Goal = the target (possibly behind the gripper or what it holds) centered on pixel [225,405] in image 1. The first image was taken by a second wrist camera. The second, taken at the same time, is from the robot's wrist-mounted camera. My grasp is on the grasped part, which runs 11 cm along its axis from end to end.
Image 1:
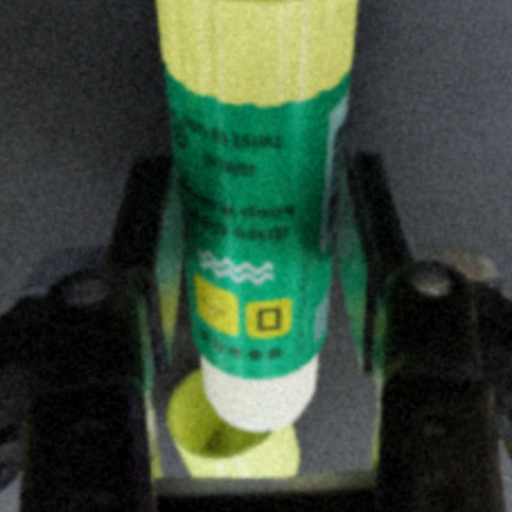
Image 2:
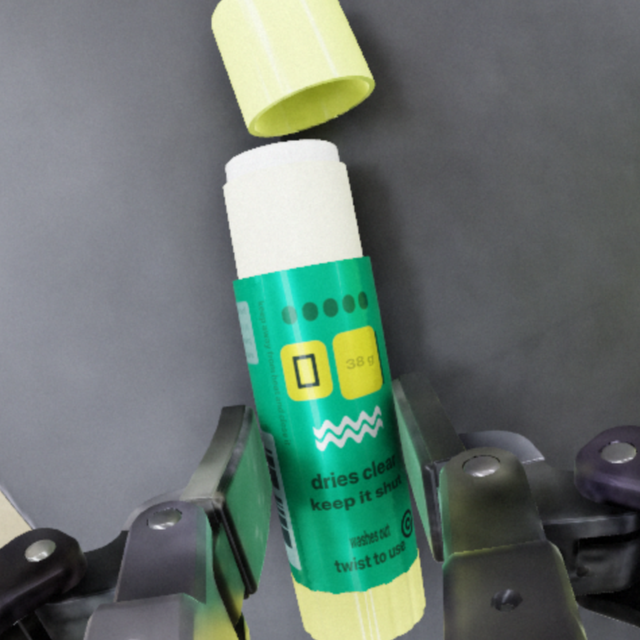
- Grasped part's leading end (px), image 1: x=260, y=389
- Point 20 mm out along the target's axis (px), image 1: x=207, y=359
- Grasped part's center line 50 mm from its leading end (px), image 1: x=259, y=245
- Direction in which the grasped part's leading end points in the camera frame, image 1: [-0.06, 0.68, 0.73]
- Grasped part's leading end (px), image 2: x=280, y=156
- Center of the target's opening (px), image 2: x=312, y=108
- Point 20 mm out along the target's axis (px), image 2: x=343, y=189
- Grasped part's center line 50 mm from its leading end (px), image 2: x=321, y=382
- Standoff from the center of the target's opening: 9 mm
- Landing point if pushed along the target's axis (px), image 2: x=267, y=121
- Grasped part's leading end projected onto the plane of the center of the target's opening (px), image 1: x=266, y=408
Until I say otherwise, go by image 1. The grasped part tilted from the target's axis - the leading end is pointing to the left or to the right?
Left
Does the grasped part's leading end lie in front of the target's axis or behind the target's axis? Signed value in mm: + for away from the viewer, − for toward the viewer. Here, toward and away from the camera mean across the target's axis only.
-5
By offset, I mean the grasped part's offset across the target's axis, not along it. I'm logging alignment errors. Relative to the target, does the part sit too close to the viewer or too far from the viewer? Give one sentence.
It sits too close to the viewer.
